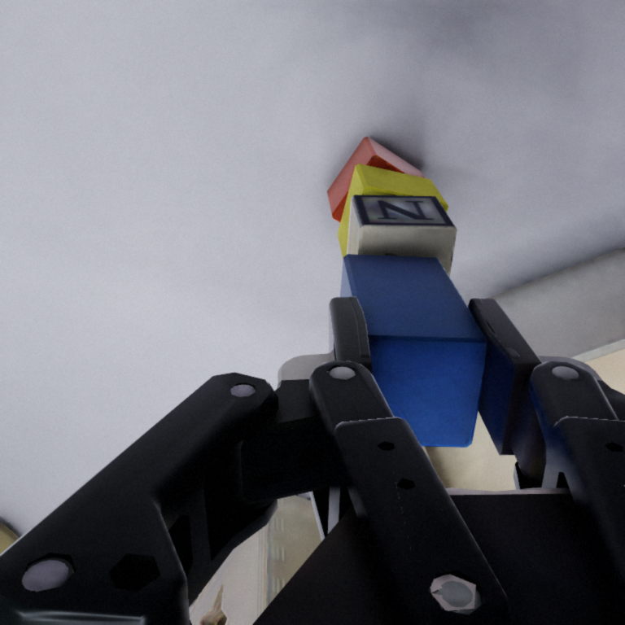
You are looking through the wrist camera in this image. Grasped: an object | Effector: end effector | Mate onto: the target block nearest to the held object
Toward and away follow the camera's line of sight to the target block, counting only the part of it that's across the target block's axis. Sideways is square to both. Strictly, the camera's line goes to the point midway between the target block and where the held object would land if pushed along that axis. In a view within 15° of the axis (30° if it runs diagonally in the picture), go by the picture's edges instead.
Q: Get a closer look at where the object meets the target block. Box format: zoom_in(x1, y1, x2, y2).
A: zoom_in(200, 210, 490, 500)
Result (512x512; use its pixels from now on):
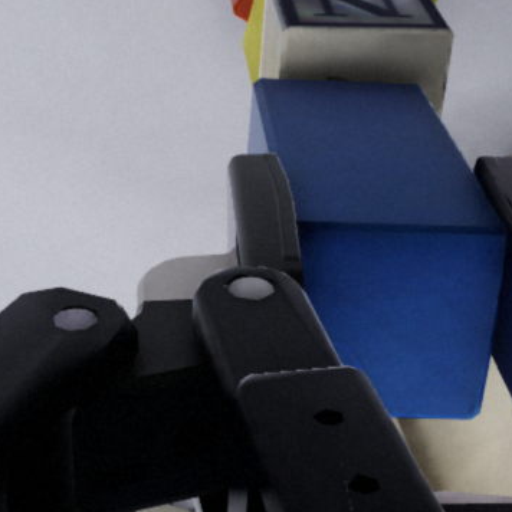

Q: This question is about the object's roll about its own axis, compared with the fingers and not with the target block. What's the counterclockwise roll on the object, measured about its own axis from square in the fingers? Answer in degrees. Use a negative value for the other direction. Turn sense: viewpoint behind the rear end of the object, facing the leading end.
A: -1.8

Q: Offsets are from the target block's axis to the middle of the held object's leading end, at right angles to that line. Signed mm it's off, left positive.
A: 8.1 mm

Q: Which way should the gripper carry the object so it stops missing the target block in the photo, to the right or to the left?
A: It should carry it to the right.

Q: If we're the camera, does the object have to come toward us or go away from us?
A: toward us

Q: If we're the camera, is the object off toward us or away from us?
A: away from us

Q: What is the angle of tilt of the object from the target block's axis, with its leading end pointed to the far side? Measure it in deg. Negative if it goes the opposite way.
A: 5.3

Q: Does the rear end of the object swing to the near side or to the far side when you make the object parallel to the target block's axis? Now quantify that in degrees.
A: 5.3 degrees to the far side

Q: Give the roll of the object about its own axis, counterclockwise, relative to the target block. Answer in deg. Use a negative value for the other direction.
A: -0.6
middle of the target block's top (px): (360, 107)
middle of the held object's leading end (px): (329, 158)
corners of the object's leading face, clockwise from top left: (251, 76), (422, 82), (402, 236), (240, 230)
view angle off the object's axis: 23.7 degrees
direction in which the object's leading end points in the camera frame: [-0.03, -0.40, 0.92]
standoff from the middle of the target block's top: 4.2 mm
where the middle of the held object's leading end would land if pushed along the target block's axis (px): (325, 147)
